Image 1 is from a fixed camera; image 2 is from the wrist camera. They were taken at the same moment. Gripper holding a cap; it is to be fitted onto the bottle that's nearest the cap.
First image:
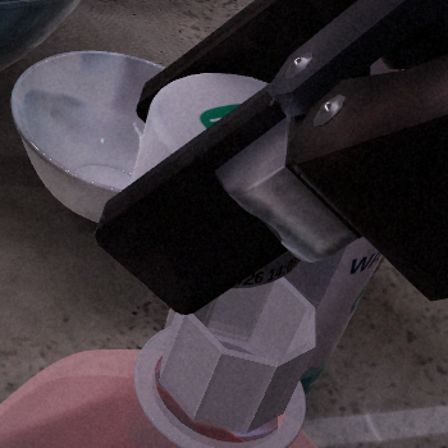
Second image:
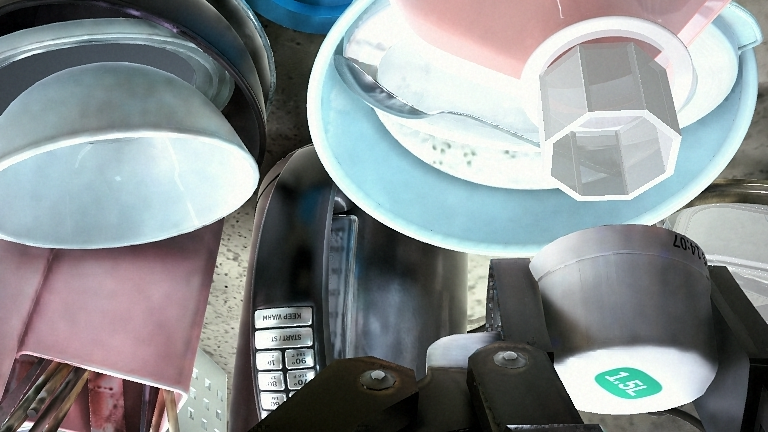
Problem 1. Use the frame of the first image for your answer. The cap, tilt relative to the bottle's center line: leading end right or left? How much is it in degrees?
6° right
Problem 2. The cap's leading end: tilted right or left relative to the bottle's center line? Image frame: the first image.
Right
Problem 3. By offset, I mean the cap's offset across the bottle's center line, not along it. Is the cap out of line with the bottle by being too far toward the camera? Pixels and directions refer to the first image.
Yes
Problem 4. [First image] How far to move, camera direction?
2.6 mm away from the camera.
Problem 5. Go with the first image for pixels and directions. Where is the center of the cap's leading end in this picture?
x=216, y=225
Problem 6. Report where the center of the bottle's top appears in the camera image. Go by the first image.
x=251, y=310
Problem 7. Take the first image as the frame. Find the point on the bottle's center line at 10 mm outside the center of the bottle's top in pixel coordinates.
x=269, y=270
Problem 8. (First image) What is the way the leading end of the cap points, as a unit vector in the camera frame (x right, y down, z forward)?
[-0.23, 0.83, 0.52]
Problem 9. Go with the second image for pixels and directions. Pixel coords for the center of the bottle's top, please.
x=610, y=158
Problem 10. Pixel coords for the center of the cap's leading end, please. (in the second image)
x=615, y=269
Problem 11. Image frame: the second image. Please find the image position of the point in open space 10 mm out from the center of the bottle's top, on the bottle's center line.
x=616, y=199
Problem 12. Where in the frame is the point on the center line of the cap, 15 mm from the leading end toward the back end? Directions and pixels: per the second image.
x=623, y=345
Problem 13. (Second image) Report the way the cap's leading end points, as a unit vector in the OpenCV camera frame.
[0.05, -0.83, 0.55]
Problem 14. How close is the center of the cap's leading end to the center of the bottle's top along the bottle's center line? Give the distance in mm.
16.8 mm
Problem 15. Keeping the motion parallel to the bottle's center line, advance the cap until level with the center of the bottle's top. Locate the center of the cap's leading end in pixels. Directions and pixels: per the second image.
x=604, y=199
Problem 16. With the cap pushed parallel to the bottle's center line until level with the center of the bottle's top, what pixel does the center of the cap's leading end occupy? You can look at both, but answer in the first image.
x=189, y=295
